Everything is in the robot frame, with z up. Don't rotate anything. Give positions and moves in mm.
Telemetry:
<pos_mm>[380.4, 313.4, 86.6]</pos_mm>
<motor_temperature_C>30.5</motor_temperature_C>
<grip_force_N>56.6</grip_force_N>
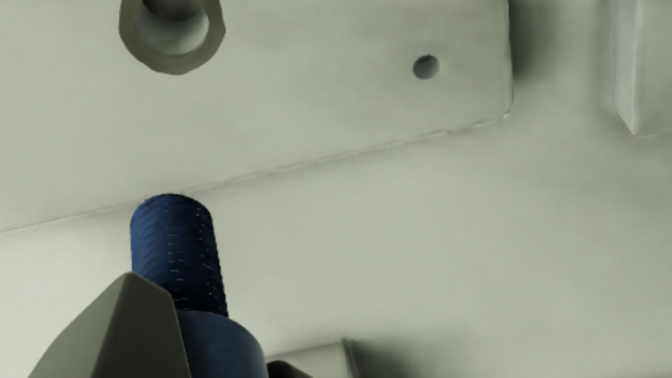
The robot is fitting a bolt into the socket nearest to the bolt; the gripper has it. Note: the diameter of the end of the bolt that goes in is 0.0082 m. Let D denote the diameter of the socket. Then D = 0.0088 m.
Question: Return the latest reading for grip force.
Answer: 56.6 N
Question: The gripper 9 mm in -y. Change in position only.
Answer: [0.0, -9.0, 0.0]
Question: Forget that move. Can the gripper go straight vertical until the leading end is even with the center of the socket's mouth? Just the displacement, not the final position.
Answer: [0.0, 0.0, -29.7]
